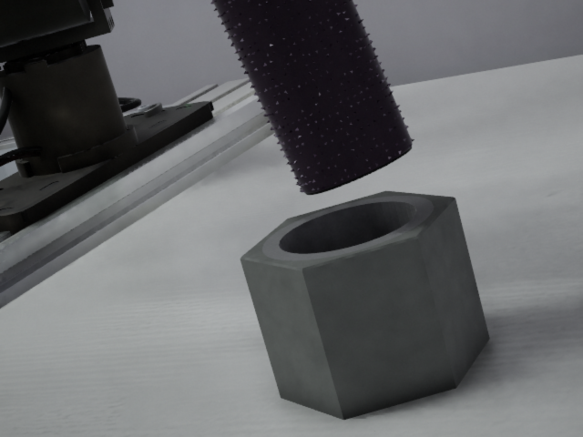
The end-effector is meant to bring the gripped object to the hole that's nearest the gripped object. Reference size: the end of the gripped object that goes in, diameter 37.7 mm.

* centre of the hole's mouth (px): (347, 226)
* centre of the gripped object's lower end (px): (359, 170)
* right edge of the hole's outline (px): (416, 208)
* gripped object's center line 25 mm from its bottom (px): (324, 92)
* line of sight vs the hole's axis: 74 degrees
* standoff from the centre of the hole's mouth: 16 mm
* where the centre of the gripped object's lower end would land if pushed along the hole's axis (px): (372, 221)
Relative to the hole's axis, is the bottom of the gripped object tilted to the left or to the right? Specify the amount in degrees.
9 degrees right
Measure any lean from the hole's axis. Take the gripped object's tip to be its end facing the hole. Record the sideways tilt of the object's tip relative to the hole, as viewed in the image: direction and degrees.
Right, 9°
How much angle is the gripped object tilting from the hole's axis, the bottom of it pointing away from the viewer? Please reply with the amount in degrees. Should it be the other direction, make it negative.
-6
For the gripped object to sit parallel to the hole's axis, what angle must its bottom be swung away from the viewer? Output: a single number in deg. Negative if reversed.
6
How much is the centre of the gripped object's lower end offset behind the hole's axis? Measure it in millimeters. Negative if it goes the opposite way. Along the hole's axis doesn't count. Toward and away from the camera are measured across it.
-1
